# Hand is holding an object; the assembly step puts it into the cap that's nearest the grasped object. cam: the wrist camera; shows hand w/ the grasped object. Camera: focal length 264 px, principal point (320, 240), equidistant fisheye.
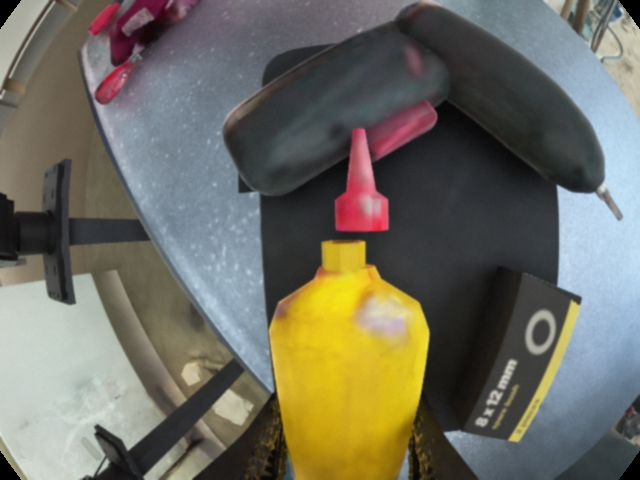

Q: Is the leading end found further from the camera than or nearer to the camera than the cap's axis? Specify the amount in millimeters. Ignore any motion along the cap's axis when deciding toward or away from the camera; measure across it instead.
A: Can't tell exactly from this view: somewhere between 12.0 mm nearer and 6.0 mm further. I'd look again from closer, or from another side.
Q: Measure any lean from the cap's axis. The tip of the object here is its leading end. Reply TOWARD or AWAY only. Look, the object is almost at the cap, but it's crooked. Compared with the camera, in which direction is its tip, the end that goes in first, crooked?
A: AWAY
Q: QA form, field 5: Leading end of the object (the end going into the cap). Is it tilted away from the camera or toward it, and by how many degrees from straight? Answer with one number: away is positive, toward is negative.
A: 2°
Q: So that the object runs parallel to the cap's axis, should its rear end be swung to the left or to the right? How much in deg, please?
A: Left, 1°
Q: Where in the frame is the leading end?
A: (343, 241)
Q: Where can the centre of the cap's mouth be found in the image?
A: (361, 228)
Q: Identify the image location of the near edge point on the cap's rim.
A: (362, 230)
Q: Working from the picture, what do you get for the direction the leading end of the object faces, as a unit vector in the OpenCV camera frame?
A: [-0.03, -1.00, -0.08]
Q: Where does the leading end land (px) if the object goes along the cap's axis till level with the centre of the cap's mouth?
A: (343, 230)
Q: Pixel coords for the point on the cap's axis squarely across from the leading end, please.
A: (361, 239)
